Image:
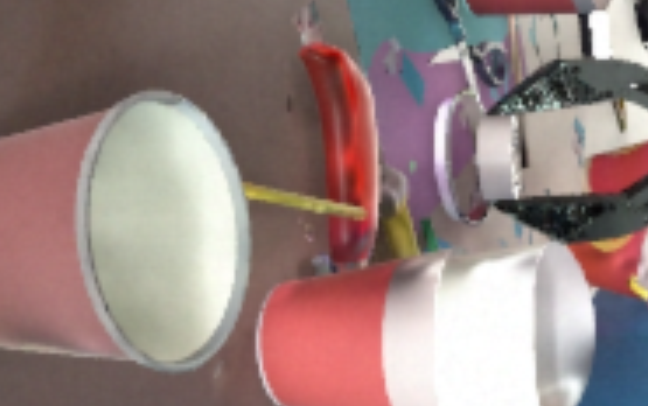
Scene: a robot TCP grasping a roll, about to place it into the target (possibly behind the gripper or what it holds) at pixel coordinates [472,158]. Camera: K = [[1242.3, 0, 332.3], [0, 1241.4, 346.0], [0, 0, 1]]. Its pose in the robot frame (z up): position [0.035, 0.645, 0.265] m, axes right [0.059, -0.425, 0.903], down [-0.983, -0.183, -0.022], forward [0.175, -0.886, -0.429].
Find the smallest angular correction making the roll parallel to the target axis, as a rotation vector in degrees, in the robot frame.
[-11, -2, 0]
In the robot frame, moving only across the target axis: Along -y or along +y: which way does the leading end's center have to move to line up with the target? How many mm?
Unclear from this view: probably between 1.0 mm -y and 19.0 mm +y. I'd look again from closer, or from another side.
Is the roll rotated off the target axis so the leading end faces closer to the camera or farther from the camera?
closer
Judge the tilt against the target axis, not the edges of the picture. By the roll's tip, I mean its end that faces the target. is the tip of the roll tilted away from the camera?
no
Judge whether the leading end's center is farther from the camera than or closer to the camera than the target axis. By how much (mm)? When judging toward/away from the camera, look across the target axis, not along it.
Hard to tell from this view: somewhere between 13.0 mm closer and 16.0 mm farther. A closer look or another angle would help.
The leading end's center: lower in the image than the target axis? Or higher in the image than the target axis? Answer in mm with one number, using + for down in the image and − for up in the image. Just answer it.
+0.6
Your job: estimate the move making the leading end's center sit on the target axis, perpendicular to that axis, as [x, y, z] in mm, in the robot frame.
[-0.8, 4.0, 0.0]
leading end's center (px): (482, 159)
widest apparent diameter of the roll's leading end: 83 px
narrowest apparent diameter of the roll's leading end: 10 px
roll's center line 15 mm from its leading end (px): (506, 157)
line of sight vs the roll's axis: 82.9°
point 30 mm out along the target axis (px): (518, 154)
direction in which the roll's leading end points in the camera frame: [-0.97, 0.02, 0.25]
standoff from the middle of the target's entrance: 5.6 mm
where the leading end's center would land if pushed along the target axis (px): (474, 159)
